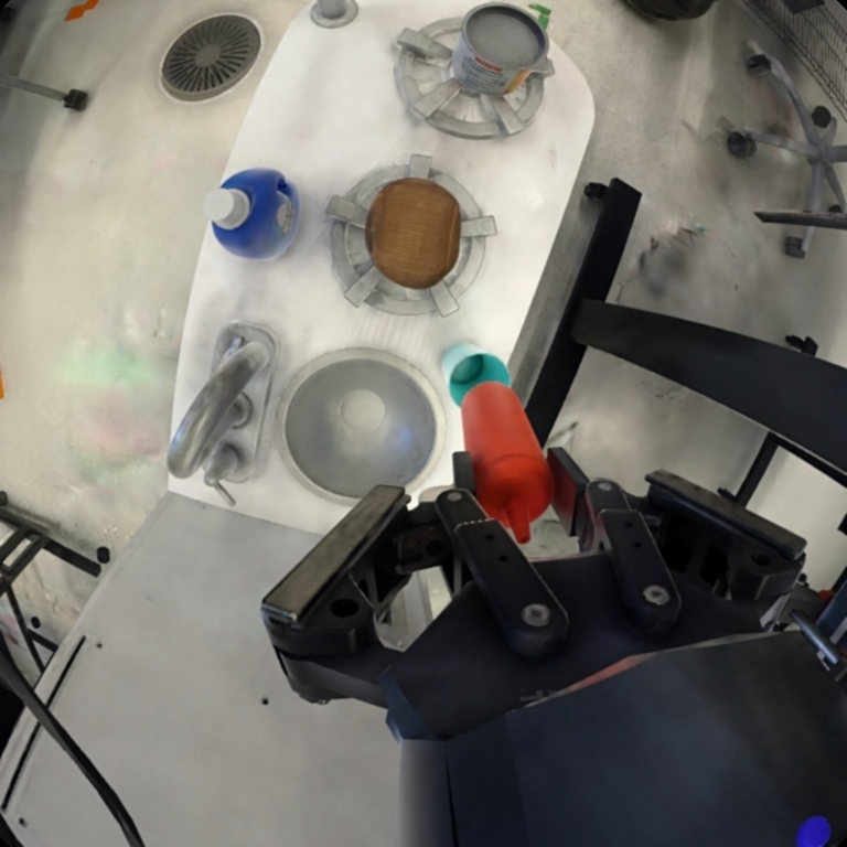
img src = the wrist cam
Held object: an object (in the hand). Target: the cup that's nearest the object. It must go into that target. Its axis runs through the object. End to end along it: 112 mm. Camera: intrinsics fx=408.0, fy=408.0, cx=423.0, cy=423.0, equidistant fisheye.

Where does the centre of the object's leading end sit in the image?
[490, 408]
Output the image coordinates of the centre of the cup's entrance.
[480, 383]
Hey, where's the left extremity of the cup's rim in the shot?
[449, 384]
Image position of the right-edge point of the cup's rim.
[509, 383]
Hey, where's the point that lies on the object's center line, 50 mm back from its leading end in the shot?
[501, 450]
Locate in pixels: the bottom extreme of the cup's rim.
[478, 412]
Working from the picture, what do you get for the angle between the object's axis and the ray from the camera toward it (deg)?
24 degrees
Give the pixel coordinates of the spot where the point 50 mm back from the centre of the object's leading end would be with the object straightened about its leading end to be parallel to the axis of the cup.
[517, 444]
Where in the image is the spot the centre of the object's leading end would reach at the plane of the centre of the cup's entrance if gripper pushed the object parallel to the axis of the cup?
[464, 374]
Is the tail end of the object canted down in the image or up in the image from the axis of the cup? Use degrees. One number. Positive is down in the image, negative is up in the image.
+4
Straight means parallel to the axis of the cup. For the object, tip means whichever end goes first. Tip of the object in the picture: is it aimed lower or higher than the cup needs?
higher
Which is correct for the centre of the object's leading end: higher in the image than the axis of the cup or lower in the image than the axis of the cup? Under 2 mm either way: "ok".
higher
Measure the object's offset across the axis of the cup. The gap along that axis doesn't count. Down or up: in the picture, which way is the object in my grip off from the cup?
up
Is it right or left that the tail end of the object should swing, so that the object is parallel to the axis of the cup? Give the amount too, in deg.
right, 8 degrees
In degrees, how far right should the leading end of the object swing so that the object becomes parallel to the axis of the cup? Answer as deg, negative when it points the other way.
-8
